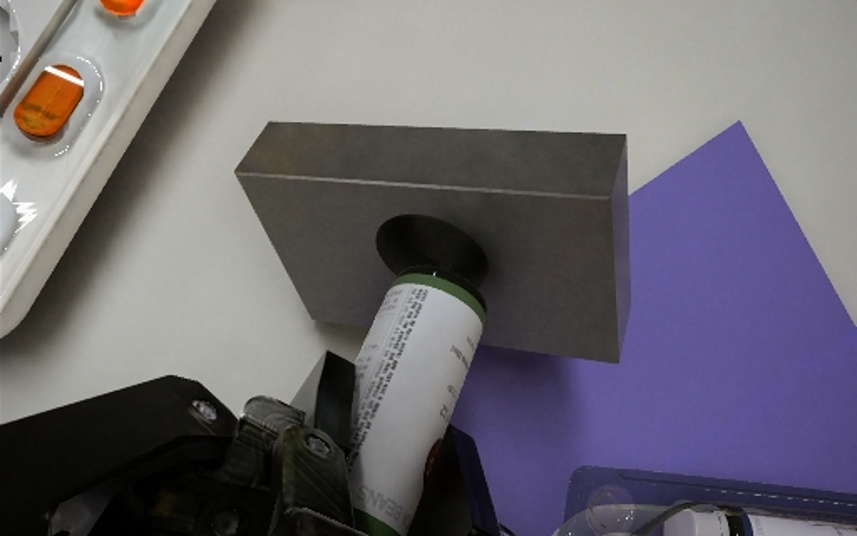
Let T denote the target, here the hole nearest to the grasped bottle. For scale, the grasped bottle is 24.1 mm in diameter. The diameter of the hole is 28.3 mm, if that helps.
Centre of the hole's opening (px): (431, 256)
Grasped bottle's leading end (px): (443, 291)
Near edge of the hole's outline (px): (445, 221)
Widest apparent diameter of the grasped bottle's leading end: 95 px
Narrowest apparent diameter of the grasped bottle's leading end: 47 px
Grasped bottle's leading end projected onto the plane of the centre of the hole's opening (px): (449, 276)

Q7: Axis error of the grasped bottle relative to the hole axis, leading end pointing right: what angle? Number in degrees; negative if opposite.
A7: 1

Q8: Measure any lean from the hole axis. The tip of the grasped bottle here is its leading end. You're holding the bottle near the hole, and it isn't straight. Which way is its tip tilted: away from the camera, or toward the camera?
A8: toward

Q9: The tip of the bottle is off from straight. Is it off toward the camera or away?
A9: toward

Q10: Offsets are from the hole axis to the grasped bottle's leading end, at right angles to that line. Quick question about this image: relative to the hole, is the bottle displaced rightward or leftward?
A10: It's displaced rightward.

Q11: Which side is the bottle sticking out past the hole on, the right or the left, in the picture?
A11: right

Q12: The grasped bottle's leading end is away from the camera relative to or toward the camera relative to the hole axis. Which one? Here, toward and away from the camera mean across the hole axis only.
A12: Away

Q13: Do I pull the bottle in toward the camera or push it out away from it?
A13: Pull it in toward the camera, 4.4 mm.
